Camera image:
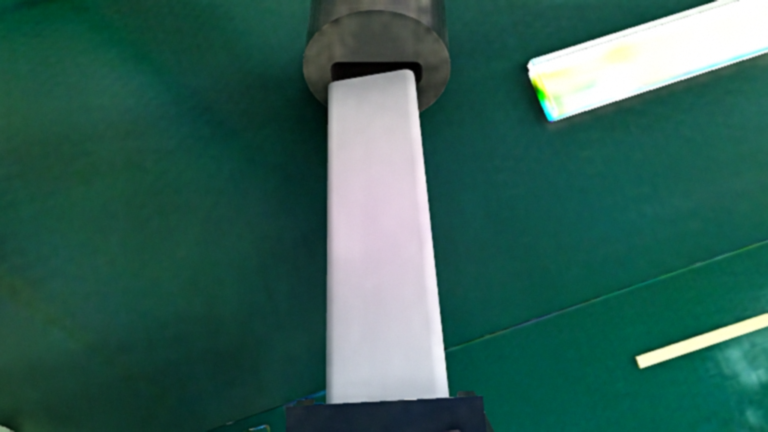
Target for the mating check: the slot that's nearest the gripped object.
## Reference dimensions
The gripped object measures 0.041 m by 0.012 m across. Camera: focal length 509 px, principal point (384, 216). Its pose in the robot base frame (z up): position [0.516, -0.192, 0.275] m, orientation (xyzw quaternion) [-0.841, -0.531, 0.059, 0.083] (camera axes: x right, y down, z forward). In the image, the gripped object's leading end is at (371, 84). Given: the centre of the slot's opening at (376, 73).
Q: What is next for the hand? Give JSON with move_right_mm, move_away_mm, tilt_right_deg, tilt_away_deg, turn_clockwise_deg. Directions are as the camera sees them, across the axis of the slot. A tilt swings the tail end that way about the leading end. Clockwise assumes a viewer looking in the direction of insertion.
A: {"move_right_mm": 2.4, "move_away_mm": 0.3, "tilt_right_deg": -3, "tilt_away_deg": -1, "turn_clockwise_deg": 10}
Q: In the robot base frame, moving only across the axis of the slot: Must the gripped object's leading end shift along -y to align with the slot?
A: No
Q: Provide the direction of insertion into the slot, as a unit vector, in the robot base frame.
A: [-0.85, 0.41, -0.33]
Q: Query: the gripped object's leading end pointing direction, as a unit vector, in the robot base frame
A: [-0.88, 0.36, -0.31]
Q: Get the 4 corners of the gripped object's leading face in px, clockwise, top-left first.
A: (325, 83), (412, 67), (416, 86), (332, 100)
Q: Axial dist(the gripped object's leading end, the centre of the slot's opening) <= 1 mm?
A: No
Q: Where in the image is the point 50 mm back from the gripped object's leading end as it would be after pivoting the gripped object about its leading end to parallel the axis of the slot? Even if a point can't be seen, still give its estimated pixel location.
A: (369, 170)
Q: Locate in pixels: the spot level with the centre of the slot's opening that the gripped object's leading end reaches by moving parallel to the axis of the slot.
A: (371, 73)
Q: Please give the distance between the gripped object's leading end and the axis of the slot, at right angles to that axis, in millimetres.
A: 2.4 mm
